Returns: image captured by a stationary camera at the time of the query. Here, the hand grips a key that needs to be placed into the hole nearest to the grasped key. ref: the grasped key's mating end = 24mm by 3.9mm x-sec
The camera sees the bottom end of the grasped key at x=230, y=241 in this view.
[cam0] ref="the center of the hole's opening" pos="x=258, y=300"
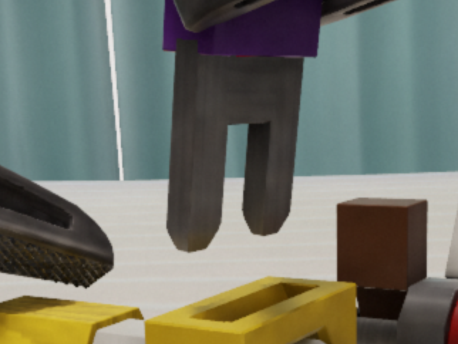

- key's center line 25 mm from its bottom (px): x=243, y=51
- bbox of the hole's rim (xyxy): [188, 282, 321, 322]
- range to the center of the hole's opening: 14.1 cm
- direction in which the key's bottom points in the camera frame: [-0.06, 0.95, 0.31]
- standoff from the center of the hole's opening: 7.9 mm
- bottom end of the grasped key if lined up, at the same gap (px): x=256, y=243
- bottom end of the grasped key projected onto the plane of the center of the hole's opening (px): x=232, y=297

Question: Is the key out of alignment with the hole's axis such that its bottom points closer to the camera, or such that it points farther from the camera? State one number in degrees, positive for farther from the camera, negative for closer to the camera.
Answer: 3

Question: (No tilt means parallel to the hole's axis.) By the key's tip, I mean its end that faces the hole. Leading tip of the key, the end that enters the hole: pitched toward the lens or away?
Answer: Away

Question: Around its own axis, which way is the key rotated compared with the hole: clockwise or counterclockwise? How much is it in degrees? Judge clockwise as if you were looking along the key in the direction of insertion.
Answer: clockwise, 4 degrees

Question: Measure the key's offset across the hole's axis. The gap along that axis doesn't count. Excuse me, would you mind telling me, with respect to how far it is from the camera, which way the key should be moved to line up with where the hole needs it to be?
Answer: Nearer the camera

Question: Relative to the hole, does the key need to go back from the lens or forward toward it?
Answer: Forward toward the lens, 2.3 mm.

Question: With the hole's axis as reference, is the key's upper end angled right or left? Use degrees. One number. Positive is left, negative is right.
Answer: -6

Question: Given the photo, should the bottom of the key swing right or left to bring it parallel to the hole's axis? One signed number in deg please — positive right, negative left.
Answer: 6
